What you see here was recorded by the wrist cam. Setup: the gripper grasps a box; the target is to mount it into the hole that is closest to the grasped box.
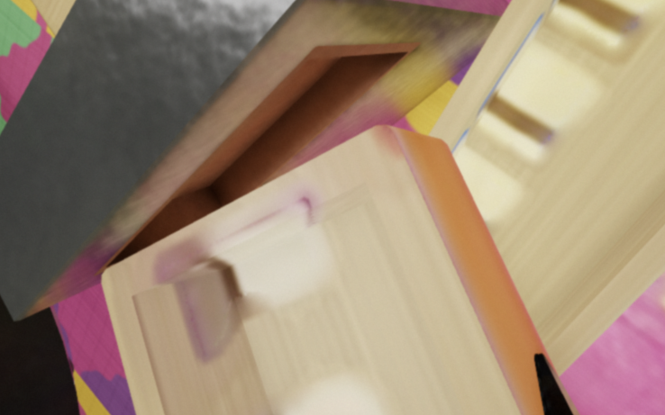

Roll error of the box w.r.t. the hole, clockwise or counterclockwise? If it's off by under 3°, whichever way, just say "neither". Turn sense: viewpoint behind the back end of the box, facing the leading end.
clockwise

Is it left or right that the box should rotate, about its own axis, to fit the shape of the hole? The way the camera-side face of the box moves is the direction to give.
left

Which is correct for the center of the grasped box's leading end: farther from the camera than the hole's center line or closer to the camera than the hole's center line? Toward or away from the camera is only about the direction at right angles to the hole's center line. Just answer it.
closer

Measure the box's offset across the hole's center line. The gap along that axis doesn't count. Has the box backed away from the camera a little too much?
No

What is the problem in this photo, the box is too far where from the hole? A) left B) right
A

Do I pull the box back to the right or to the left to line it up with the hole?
right

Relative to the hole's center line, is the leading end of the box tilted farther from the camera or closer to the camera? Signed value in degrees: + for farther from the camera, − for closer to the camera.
2.8

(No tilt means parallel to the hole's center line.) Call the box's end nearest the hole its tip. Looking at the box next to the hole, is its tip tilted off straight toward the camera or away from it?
Its tip is tilted off away from the camera.

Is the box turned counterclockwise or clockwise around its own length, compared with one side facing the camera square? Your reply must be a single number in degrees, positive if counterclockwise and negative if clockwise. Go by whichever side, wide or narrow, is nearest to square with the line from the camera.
31.1

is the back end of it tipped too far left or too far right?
left

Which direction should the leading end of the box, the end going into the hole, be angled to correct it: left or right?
left
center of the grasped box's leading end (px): (276, 201)
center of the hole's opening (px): (255, 161)
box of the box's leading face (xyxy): [98, 119, 441, 272]
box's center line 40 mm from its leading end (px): (342, 378)
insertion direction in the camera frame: [-0.57, -0.81, 0.17]
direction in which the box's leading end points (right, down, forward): [-0.37, -0.89, 0.25]
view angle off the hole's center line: 77.3°
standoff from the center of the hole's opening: 11 mm
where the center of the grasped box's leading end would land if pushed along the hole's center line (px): (249, 160)
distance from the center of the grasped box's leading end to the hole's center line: 4 mm
